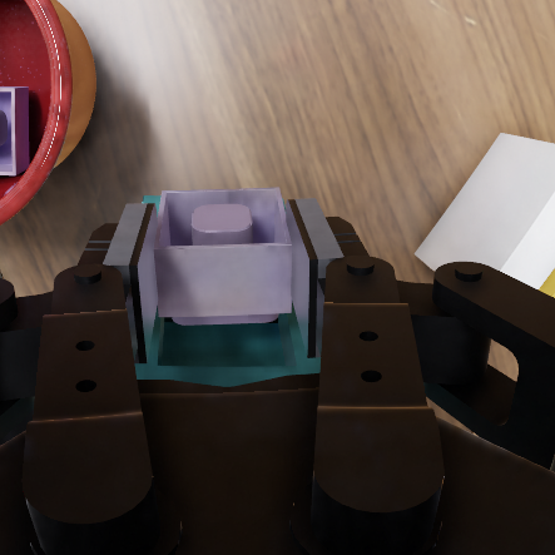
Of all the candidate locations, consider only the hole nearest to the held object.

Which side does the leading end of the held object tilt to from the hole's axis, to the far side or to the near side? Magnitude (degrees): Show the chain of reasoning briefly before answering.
Leading end at [224, 295]
20 mm back along its center line: [222, 229]
If it were straight, that would be at [227, 230]
The difference has a component of 1.6 px to the far side
At about 2.04 px/mm, that's 1.6 / 2.04 = 0.8 mm
Its tail end leans asin(0.8 / 20) = 2° that way, so its leading end points to the near side
So: Near side, 2 degrees
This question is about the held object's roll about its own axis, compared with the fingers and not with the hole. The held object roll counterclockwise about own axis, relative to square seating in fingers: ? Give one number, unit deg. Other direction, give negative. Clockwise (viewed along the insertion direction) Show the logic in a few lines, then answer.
Across its leading end, its midline runs from [174, 296] to [275, 293]
Square in the fingers, that would run from [174, 296] to [275, 293]
So it's rolled about 0°
So: 0
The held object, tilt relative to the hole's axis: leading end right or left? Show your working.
Leading end at [224, 295]
20 mm back along its center line: [222, 229]
If it were straight, that would be at [227, 230]
The difference has a component of 5.2 px left
At about 4.02 px/mm, that's 5.2 / 4.02 = 1.3 mm
Its tail end leans asin(1.3 / 20) = 4° that way, so its leading end points right
So: Right
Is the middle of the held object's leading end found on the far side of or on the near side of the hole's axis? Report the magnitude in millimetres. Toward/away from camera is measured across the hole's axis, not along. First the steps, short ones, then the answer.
Leading end at [224, 295], hole at [224, 323]
Gap along the axis ≈ 11.9 mm
Pushed straight in, it lands at [223, 329]
Its miss has a component of 6.0 px to the near side
Scale that way ≈ 2.26 px/mm
Offset = 6.0 / 2.26 = 2.7 mm
So: Near side, 2.7 mm
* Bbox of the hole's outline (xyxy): [157, 285, 296, 365]
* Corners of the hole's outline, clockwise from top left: [163, 285], [281, 286], [296, 365], [157, 365]
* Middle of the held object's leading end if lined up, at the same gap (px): [226, 289]
